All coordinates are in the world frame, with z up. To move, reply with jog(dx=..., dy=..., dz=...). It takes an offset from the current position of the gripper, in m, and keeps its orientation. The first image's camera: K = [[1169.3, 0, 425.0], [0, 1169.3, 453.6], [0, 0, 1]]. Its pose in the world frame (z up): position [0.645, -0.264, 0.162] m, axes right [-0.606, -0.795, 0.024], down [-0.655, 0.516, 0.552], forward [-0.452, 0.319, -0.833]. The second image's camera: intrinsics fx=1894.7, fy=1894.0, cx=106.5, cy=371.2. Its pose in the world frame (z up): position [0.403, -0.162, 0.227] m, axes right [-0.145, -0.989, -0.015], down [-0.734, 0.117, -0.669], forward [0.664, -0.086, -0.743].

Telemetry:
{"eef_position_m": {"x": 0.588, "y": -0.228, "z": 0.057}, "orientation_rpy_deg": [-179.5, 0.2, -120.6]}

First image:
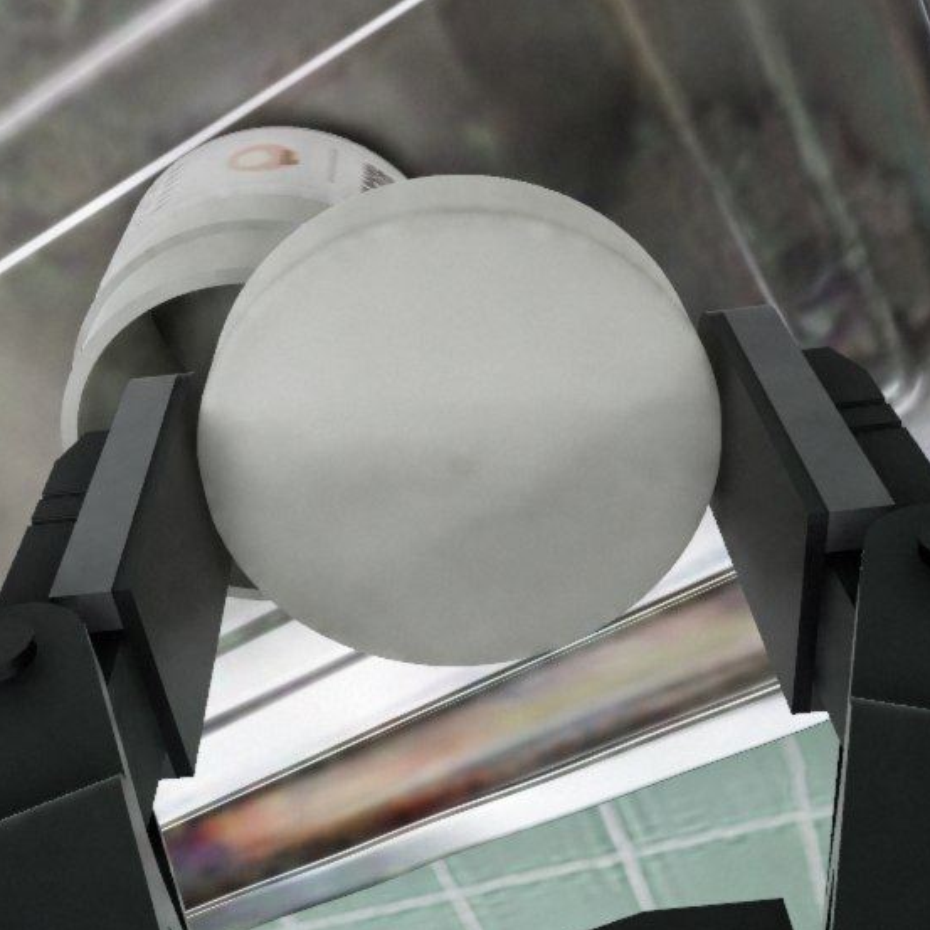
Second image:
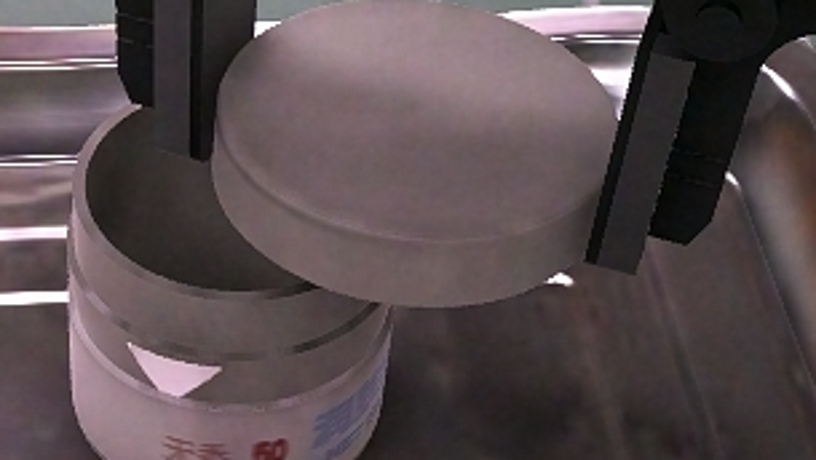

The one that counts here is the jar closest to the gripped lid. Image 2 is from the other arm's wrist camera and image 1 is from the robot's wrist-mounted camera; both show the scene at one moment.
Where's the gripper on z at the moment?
0.057 m
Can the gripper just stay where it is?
jog(dx=0.000, dy=0.000, dz=0.000)
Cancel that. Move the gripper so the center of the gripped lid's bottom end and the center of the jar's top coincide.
jog(dx=0.007, dy=0.022, dz=-0.005)
